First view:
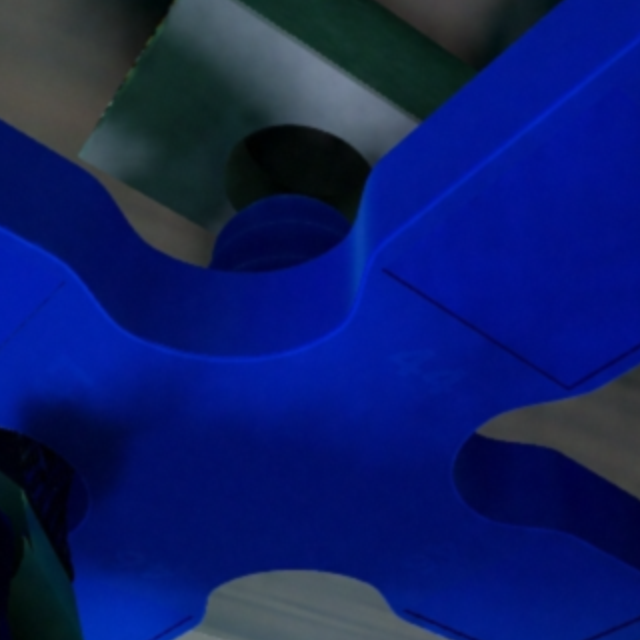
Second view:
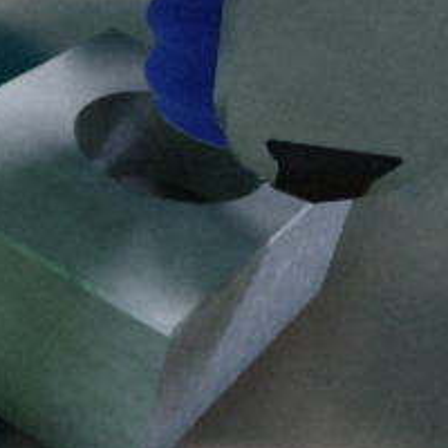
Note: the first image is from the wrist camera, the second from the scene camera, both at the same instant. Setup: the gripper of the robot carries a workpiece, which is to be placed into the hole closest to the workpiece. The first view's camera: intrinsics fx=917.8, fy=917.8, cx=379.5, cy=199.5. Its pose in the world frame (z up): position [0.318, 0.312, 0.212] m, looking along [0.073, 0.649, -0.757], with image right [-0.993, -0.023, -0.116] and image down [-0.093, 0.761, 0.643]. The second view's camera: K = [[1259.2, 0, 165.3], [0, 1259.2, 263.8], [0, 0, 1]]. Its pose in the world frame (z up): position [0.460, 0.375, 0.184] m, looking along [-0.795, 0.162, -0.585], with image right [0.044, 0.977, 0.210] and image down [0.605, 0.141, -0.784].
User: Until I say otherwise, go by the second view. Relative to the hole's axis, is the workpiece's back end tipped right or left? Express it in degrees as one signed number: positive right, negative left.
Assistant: -1.3
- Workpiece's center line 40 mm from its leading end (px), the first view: [270, 477]
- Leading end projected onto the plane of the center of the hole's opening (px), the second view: [219, 152]
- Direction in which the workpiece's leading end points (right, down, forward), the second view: [-0.20, 0.85, 0.48]
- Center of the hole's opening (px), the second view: [174, 143]
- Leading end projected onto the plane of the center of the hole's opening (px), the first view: [299, 215]
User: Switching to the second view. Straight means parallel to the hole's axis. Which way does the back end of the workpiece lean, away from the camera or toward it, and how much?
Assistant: Away from the camera, 7.0 degrees.
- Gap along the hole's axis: 4.4 mm
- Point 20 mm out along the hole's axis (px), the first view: [272, 287]
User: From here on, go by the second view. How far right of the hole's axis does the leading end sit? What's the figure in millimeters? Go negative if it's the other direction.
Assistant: 5.1
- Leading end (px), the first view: [293, 235]
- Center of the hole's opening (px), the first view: [300, 189]
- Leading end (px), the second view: [228, 119]
